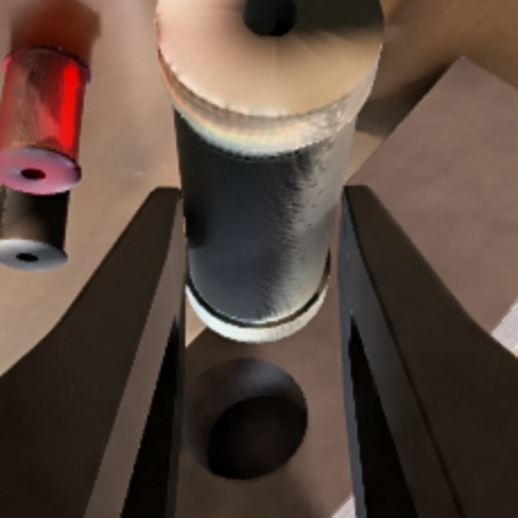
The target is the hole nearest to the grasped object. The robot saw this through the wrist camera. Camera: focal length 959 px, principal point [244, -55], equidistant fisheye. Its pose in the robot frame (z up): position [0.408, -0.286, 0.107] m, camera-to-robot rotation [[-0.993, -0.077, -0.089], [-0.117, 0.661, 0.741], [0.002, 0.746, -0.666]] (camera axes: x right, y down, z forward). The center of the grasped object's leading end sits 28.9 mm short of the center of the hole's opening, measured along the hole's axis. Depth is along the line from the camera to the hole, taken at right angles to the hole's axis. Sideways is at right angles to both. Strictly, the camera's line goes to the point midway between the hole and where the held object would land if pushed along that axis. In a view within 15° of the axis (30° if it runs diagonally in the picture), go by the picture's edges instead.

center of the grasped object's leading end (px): [256, 277]
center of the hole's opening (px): [243, 418]
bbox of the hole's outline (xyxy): [179, 358, 307, 479]
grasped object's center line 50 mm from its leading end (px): [266, 87]
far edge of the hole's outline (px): [217, 363]
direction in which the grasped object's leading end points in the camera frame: [-0.01, 0.66, 0.75]
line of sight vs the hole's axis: 16°
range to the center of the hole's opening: 16.3 cm
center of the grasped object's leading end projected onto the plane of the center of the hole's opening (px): [279, 339]
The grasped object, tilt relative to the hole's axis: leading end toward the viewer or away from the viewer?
away
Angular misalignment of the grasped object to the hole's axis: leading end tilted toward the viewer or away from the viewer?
away
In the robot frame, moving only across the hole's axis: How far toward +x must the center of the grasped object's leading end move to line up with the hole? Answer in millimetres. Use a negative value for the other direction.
6
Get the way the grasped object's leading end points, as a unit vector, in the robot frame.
[-0.11, 0.99, 0.00]
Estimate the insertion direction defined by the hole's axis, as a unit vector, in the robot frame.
[-0.26, 0.97, 0.00]
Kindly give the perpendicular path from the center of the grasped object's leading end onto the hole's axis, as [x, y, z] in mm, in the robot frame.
[5.9, 1.6, 13.7]
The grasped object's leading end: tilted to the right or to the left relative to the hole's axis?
left
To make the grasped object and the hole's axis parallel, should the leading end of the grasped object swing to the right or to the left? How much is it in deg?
right, 8°
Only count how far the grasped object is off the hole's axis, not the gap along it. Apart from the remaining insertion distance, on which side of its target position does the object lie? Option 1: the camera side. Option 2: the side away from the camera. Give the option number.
2
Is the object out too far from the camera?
Yes
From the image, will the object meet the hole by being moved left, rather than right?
Yes
